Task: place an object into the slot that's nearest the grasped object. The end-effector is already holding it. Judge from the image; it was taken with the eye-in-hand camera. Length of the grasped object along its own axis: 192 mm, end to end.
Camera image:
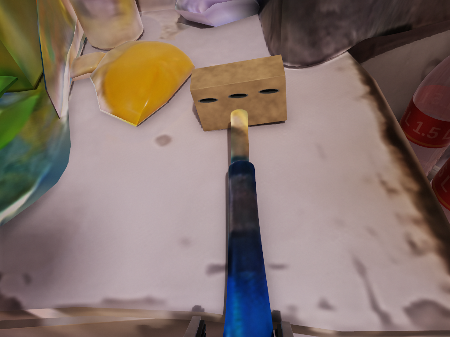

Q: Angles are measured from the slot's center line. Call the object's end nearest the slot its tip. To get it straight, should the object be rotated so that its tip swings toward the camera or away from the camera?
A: Away from the camera
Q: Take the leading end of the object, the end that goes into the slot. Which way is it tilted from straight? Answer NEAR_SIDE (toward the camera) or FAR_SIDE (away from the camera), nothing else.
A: NEAR_SIDE
